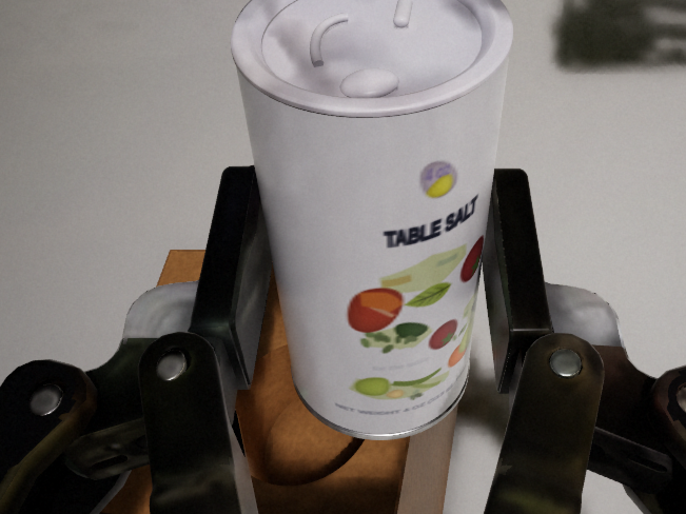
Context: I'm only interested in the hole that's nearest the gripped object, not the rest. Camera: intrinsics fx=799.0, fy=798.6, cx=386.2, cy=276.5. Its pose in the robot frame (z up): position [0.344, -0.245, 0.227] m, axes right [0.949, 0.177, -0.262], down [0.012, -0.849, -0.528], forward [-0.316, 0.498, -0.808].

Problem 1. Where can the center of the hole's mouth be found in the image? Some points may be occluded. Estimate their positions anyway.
(298, 409)

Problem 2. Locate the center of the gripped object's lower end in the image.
(380, 364)

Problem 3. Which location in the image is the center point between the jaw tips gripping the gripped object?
(378, 189)

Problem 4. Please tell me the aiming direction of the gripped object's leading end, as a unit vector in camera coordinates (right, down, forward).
[0.01, 0.64, 0.77]

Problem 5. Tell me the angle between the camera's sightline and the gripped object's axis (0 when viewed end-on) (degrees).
34

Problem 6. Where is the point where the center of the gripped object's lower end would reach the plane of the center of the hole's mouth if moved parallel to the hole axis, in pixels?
(404, 403)

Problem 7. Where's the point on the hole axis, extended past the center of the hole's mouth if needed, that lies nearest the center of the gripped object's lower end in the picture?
(265, 371)

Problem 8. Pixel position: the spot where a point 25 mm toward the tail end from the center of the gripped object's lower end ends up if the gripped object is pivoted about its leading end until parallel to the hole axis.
(348, 312)

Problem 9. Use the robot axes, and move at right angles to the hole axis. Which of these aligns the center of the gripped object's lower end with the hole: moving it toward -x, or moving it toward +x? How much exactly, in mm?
29 mm -x

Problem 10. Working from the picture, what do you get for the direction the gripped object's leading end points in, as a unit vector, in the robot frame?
[-0.22, -0.16, -0.96]

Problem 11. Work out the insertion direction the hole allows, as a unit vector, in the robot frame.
[0.00, 0.00, -1.00]

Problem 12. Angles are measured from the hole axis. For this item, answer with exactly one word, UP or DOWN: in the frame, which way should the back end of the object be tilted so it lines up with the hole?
DOWN

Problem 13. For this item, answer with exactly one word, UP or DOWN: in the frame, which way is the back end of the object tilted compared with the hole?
UP

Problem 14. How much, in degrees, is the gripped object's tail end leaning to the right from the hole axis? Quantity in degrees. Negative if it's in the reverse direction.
14

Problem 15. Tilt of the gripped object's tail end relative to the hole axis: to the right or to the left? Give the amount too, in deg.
14 degrees right

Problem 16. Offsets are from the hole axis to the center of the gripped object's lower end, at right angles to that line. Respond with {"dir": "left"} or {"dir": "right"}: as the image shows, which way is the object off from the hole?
{"dir": "right"}

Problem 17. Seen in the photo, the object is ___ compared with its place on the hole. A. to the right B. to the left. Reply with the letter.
A

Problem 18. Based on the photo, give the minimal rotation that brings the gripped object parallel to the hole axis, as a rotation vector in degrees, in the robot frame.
[9, -13, 0]
